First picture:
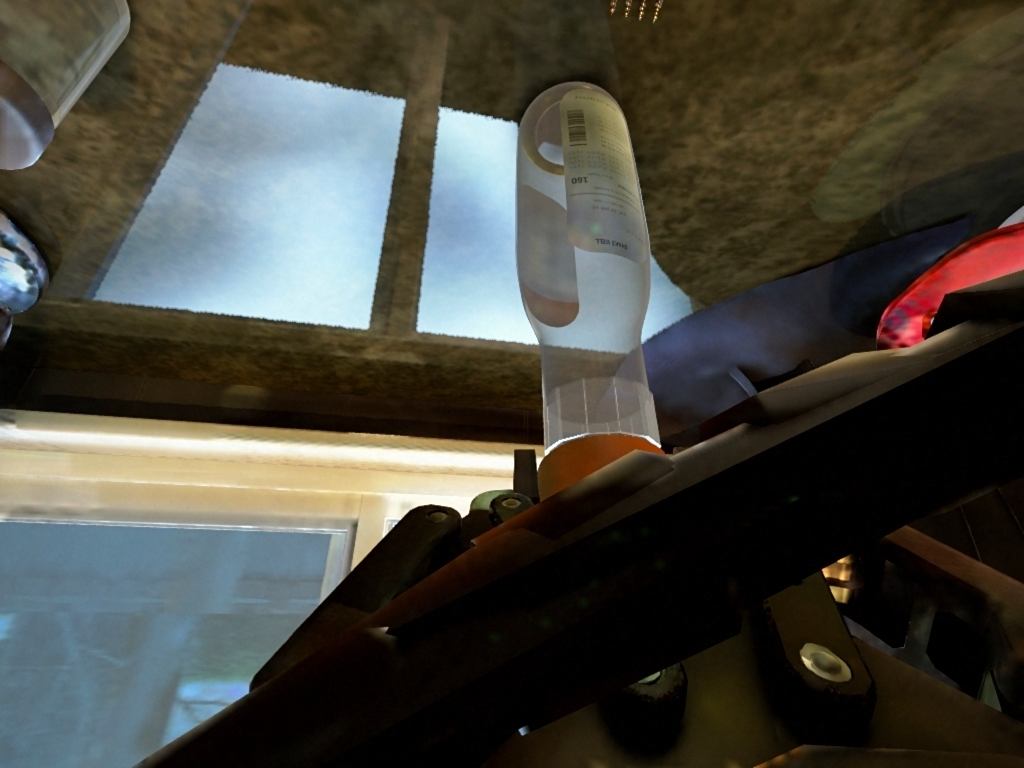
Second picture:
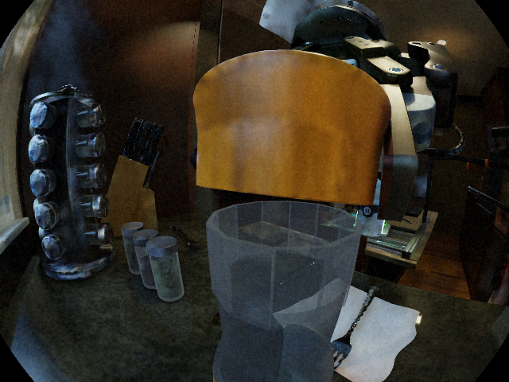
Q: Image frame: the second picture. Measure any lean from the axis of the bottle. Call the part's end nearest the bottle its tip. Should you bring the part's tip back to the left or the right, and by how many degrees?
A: The right, 5°

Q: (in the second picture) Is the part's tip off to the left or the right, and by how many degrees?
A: The left, 5°

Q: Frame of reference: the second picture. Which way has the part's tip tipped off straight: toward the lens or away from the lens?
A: Toward the lens, by 9°.
